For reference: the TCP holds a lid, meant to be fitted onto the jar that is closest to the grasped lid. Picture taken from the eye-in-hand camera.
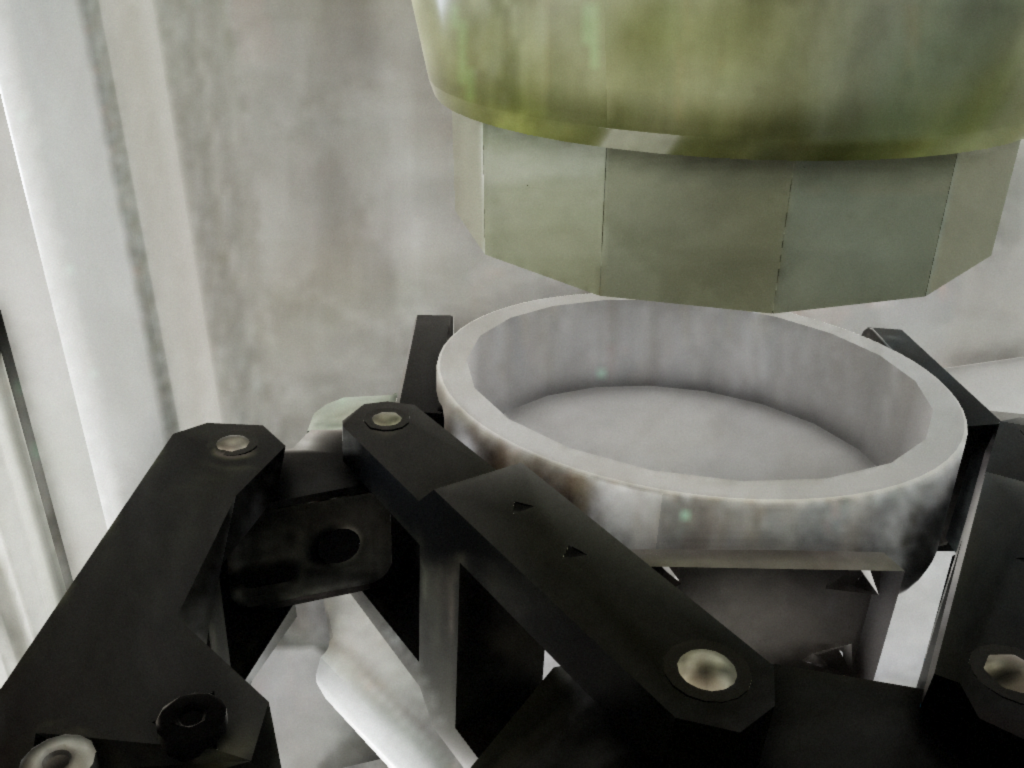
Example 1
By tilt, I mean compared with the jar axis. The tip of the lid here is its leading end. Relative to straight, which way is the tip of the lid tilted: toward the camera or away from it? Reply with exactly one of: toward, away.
away

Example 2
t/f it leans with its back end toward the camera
true

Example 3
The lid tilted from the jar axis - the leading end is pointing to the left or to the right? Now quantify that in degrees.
right, 1°
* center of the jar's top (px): [709, 212]
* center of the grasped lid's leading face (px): [691, 369]
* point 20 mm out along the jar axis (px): [695, 346]
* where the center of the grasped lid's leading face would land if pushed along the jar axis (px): [709, 212]
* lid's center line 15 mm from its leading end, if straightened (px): [682, 455]
